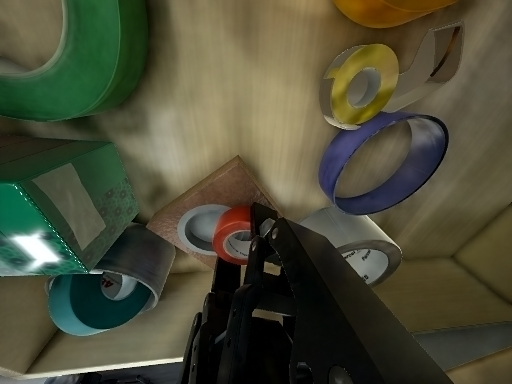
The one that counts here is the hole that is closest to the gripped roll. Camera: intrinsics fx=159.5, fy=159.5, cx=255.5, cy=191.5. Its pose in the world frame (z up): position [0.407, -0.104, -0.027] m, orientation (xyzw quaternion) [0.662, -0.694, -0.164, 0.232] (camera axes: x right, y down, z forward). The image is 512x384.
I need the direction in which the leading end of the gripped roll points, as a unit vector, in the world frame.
[-0.01, -0.07, -1.00]
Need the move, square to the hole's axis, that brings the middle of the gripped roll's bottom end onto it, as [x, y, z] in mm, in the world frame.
[-6.5, 29.4, 0.0]
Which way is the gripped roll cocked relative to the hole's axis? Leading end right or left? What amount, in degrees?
4° right
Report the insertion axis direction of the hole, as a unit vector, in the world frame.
[0.00, 0.00, -1.00]
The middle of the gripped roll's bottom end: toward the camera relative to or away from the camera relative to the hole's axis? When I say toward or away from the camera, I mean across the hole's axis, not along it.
Toward
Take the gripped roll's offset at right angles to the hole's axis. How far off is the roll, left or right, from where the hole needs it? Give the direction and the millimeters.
28.3 mm right
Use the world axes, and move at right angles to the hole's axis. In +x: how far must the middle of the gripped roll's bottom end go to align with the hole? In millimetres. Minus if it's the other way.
-6.5
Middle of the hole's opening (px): [215, 232]
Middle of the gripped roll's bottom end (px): [246, 228]
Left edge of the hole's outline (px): [184, 232]
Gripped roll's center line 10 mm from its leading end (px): [245, 237]
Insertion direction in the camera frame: [-0.11, -0.53, 0.84]
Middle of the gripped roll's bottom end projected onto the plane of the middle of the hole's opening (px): [245, 225]
